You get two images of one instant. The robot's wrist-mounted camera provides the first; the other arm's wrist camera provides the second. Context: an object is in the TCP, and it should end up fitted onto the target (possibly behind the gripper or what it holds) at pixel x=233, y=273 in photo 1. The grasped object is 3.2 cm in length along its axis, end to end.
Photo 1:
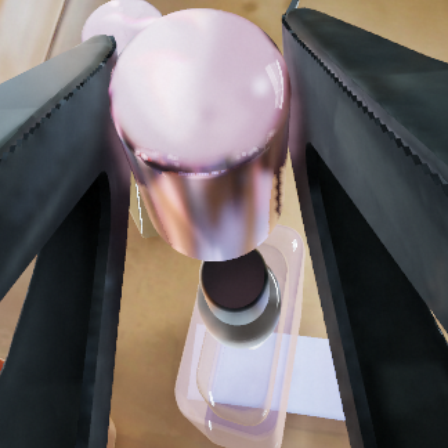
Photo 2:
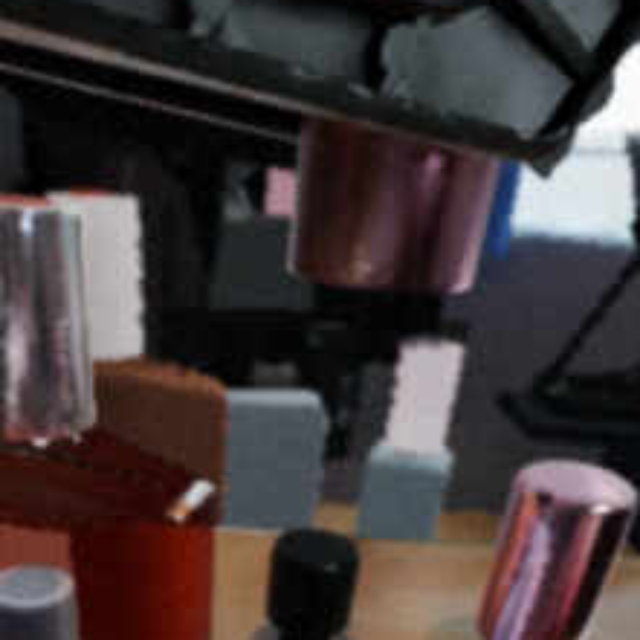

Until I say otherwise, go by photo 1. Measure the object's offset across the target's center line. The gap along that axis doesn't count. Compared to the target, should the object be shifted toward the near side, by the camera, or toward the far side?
Toward the near side, 3 mm.
